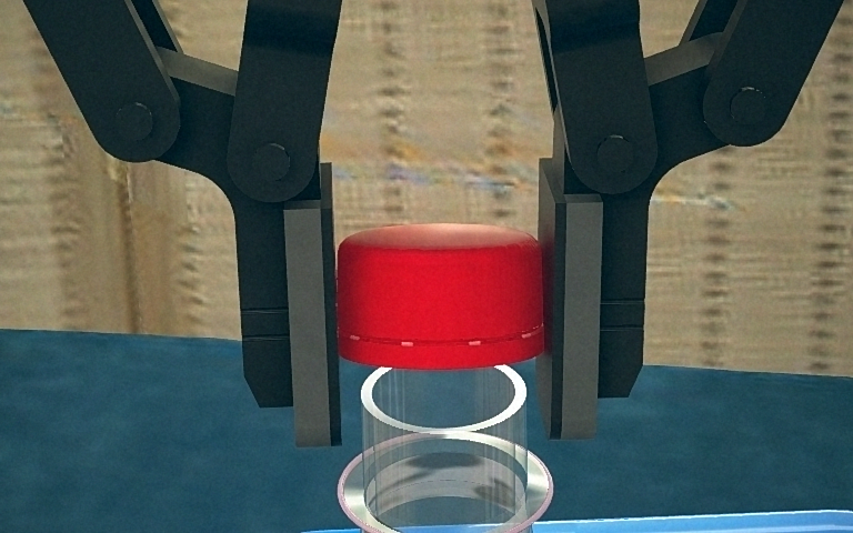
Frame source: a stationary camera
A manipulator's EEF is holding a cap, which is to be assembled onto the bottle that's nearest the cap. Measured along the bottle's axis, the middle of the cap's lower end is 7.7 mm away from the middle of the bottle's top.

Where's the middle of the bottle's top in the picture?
(443, 391)
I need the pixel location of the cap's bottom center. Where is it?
(440, 350)
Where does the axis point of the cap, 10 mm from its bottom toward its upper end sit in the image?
(439, 283)
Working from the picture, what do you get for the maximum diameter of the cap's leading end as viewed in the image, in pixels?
207 px
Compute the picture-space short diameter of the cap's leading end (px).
38 px
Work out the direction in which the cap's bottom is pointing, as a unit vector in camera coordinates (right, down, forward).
[0.01, 0.99, 0.14]
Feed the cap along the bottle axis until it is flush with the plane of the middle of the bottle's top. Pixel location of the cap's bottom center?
(441, 395)
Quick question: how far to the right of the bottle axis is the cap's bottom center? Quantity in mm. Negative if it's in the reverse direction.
0
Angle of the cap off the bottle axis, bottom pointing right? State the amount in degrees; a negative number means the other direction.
0
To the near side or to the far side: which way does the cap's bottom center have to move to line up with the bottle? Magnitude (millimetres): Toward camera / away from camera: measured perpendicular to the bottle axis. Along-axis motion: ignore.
Far side, 1 mm
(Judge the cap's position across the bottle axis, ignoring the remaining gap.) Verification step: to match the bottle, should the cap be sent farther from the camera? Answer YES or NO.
YES
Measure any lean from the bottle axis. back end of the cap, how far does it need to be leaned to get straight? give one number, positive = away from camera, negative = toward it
-18°
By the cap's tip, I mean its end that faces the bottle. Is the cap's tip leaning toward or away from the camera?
It's leaning toward the camera.
